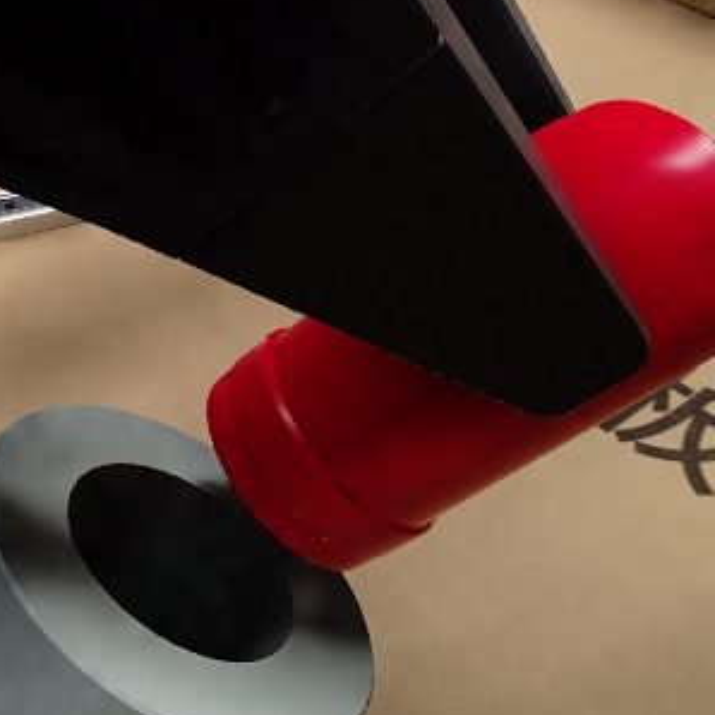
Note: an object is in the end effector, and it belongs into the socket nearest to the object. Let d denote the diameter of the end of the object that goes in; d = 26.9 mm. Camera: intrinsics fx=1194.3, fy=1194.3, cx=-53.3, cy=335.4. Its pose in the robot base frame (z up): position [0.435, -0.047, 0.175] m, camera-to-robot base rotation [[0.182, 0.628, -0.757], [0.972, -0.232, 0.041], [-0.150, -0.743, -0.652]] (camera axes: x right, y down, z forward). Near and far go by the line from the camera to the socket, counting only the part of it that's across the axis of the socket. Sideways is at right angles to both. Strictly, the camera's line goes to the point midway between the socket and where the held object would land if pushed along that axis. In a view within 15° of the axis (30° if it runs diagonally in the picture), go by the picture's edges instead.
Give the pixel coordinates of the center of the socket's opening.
(181, 555)
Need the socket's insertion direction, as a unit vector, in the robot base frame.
[0.00, -0.54, -0.84]
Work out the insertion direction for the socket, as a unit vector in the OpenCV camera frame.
[-0.40, 0.75, 0.53]
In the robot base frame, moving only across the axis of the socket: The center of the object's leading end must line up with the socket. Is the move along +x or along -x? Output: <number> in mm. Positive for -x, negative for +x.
-3.6
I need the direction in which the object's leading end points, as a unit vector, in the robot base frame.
[-0.18, -0.68, -0.71]
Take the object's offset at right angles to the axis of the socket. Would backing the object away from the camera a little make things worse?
Yes
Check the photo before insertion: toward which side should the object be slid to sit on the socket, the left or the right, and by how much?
The left, 3.4 mm
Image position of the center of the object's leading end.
(286, 471)
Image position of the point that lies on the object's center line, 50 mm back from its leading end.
(697, 191)
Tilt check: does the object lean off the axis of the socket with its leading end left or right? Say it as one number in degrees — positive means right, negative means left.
-15
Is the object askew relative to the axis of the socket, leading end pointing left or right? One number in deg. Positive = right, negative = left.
-15
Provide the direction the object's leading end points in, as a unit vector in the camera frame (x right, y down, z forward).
[-0.58, 0.57, 0.57]
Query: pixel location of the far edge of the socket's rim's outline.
(223, 504)
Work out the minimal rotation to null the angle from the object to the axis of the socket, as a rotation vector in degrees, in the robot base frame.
[11, -9, 6]
